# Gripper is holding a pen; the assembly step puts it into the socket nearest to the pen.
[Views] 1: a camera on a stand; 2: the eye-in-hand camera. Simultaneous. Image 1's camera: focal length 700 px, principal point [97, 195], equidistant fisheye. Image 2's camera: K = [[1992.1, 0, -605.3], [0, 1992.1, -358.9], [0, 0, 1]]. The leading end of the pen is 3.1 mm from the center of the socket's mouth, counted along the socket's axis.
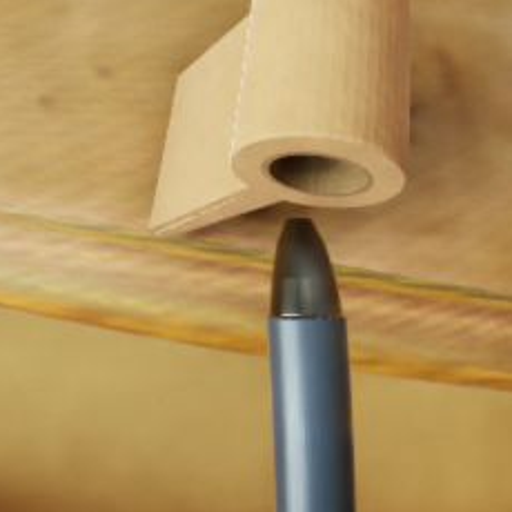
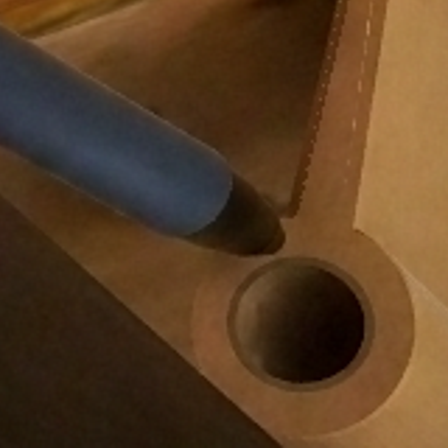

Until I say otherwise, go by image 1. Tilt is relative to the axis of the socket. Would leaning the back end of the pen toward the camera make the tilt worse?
No

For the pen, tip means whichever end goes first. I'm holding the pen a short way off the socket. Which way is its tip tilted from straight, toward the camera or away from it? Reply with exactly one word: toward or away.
toward

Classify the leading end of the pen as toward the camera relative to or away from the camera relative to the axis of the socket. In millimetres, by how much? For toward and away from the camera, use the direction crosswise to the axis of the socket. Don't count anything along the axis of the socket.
away, 6.7 mm

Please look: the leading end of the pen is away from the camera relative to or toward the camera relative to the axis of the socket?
away

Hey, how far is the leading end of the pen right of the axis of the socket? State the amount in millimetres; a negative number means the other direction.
-1.8

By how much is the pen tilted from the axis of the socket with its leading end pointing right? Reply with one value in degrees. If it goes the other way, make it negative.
-13

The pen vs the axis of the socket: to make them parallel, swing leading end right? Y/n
yes

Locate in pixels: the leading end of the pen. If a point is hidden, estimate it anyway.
[297, 217]

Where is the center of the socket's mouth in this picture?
[317, 175]

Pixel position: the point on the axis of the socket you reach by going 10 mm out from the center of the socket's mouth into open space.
[307, 258]

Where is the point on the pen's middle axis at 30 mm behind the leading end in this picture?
[313, 461]

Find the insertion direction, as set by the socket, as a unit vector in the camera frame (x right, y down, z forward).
[0.21, -0.93, 0.31]

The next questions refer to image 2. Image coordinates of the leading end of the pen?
[272, 240]

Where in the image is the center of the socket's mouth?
[299, 323]

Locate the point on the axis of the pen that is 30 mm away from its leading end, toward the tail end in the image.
[53, 114]

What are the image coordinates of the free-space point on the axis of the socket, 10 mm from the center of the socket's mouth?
[254, 284]

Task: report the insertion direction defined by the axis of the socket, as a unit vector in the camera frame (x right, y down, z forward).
[0.66, 0.53, 0.53]

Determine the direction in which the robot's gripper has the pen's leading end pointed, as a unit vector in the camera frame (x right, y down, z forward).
[0.81, 0.48, 0.34]

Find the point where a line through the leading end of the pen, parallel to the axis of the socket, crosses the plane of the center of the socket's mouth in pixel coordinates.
[286, 252]

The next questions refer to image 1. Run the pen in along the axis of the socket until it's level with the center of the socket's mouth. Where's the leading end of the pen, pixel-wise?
[300, 194]
